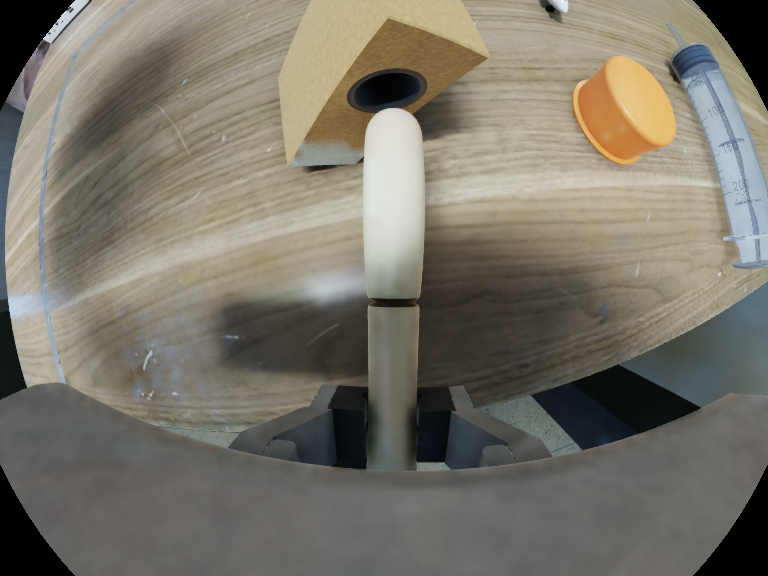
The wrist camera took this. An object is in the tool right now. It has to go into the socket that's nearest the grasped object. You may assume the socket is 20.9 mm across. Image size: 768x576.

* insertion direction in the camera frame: [-0.20, -0.98, -0.07]
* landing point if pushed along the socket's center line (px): (388, 93)
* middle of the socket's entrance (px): (387, 92)
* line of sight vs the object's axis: 56°
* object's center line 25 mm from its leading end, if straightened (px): (411, 188)
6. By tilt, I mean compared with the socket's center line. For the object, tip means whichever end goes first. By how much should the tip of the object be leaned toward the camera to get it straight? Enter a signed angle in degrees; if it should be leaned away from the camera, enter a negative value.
5°
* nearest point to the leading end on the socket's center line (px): (392, 112)
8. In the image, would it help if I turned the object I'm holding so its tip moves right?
No
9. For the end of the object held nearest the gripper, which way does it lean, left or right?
left
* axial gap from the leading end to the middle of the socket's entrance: 7.6 mm
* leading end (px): (393, 112)
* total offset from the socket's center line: 0.4 mm
